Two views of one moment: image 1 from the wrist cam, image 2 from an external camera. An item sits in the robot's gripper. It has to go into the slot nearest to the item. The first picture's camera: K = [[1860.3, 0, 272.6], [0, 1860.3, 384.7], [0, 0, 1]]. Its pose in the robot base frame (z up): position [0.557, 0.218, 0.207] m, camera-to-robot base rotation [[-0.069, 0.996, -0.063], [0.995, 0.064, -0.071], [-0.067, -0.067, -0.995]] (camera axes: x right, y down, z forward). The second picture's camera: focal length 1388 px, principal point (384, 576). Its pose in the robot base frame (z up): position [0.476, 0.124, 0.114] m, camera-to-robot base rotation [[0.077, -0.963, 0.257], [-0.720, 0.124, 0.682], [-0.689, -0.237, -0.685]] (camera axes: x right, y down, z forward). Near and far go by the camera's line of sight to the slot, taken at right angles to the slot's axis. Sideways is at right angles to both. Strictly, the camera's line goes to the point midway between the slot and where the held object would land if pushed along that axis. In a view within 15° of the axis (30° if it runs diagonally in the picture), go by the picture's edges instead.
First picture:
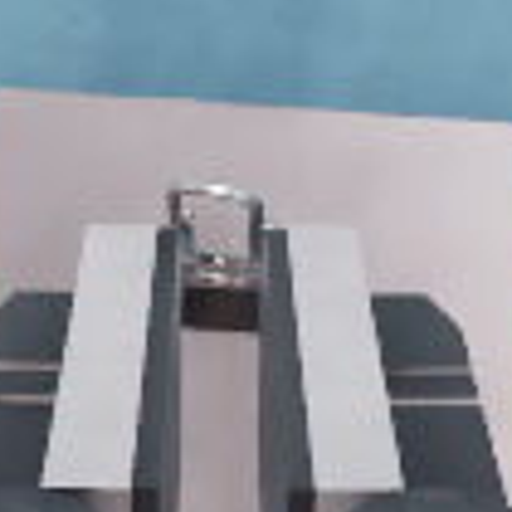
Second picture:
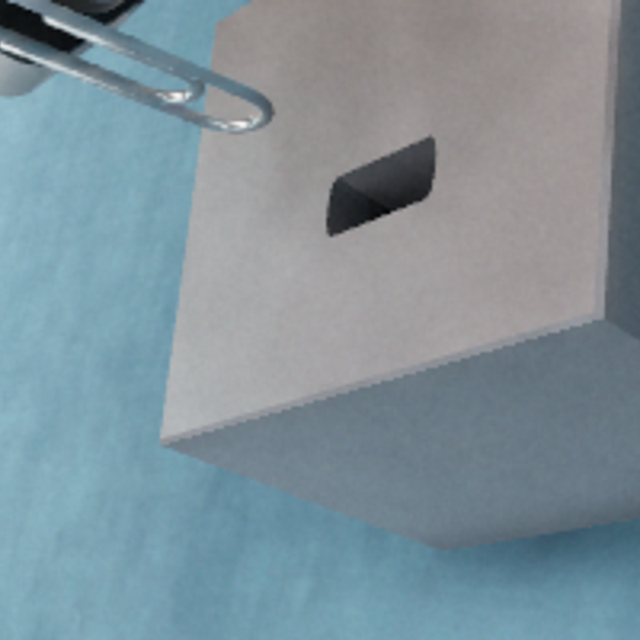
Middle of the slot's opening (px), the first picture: (228, 299)
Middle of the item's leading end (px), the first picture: (219, 278)
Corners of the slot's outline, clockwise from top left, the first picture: (160, 261), (302, 272), (296, 337), (154, 326)
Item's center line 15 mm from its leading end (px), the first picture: (219, 235)
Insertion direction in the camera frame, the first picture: [0.07, 0.07, 1.00]
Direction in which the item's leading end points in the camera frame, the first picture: [-0.03, 0.16, 0.99]
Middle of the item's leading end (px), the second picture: (264, 124)
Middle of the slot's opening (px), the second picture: (379, 187)
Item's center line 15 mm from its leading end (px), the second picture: (96, 54)
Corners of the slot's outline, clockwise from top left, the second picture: (330, 179), (438, 132), (433, 196), (324, 240)
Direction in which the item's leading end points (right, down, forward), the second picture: [0.75, 0.13, 0.64]
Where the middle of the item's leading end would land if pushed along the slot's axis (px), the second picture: (375, 192)
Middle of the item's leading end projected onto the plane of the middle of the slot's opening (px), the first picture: (233, 296)
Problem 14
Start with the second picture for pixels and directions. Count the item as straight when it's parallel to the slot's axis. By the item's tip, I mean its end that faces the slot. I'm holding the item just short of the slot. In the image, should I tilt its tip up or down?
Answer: Down
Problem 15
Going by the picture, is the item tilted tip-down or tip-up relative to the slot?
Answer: tip-up
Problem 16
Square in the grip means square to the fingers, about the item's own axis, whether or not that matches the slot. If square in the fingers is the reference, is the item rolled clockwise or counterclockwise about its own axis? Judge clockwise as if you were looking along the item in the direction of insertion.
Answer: Clockwise
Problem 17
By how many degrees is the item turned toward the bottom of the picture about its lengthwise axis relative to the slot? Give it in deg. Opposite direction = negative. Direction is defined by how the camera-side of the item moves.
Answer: 6
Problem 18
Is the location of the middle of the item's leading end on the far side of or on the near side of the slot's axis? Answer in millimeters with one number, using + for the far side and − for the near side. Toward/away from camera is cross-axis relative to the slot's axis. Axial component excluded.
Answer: 0.2
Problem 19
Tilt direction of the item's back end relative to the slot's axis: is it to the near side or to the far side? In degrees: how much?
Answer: 0 deg
